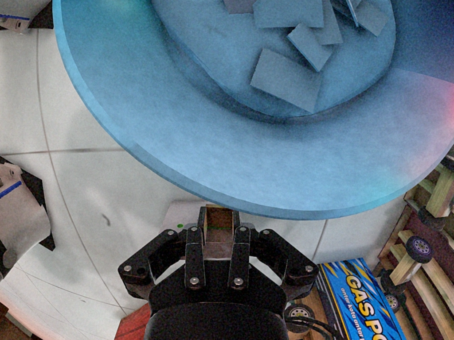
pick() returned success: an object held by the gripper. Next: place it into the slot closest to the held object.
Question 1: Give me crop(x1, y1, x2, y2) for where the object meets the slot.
crop(170, 190, 270, 290)
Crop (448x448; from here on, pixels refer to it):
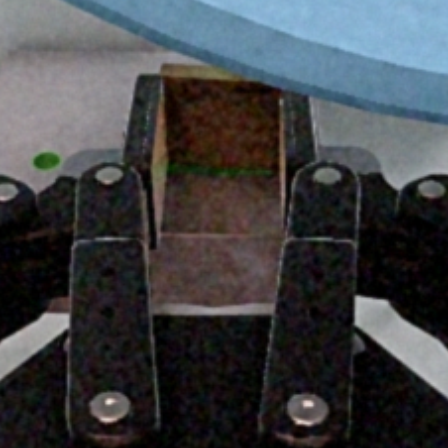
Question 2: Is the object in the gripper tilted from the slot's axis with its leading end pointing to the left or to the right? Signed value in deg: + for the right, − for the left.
-1
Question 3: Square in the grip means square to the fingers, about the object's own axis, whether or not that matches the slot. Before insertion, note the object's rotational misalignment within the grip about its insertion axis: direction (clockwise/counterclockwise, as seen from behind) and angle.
Clockwise, 7°
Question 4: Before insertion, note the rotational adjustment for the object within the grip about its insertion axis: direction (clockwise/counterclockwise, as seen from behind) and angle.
Counterclockwise, 7°
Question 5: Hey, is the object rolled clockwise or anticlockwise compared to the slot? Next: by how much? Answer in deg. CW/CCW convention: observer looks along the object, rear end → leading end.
Clockwise, 6°
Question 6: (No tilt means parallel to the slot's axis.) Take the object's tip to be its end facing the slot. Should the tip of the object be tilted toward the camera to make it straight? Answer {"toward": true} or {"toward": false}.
{"toward": false}
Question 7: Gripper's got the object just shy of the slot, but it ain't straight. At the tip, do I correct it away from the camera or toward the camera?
Away
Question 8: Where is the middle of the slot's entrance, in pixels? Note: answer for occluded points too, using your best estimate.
[226, 164]
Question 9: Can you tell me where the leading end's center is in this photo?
[224, 161]
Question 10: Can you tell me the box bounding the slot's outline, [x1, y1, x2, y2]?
[163, 155, 288, 173]
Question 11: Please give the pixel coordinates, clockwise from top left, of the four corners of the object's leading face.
[167, 149], [285, 158], [284, 172], [162, 163]
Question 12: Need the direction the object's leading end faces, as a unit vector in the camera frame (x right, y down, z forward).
[0.00, 0.93, 0.36]
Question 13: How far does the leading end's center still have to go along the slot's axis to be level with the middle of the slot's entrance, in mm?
1.1 mm
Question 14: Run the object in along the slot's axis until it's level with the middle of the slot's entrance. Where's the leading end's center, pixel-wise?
[224, 164]
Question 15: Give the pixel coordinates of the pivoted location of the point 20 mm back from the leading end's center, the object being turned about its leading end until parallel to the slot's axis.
[222, 91]
